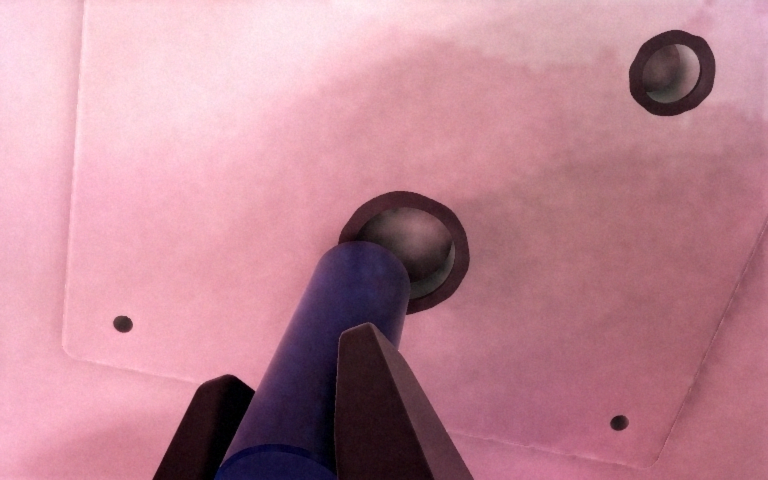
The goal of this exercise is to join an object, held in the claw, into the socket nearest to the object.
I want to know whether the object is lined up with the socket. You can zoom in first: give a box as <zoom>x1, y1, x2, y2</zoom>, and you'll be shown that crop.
<zoom>170, 20, 630, 480</zoom>
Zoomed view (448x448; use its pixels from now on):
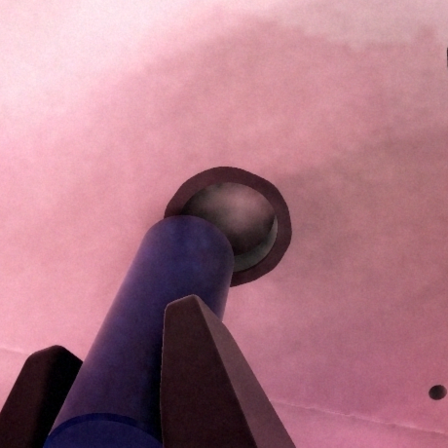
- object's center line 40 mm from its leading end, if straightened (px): (174, 408)
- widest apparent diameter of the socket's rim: 101 px
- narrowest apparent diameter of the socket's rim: 92 px

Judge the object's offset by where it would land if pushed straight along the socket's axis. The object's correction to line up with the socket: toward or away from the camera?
Toward

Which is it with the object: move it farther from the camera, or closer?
Move it closer to the camera, 4 mm.
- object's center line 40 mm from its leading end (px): (131, 415)
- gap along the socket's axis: 3 mm
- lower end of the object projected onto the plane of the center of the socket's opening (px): (187, 249)

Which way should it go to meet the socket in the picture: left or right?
Right

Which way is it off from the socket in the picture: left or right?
Left
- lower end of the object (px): (187, 257)
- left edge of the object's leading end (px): (140, 253)

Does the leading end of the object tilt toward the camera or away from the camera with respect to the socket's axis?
toward
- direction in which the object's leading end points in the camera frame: [0.14, -0.41, 0.90]
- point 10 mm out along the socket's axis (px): (228, 255)

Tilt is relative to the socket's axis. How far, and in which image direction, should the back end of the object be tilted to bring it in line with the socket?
7° to the right
